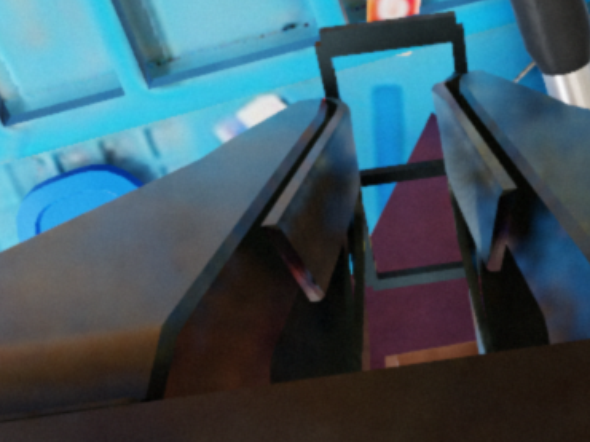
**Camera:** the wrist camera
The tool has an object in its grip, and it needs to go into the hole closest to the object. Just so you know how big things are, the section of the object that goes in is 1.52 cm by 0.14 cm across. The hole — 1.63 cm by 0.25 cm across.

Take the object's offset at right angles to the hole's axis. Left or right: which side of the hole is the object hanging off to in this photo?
left
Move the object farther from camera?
Yes
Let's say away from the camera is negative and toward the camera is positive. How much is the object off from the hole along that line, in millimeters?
+3.7 mm
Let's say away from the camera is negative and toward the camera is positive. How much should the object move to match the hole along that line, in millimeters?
-3.7 mm
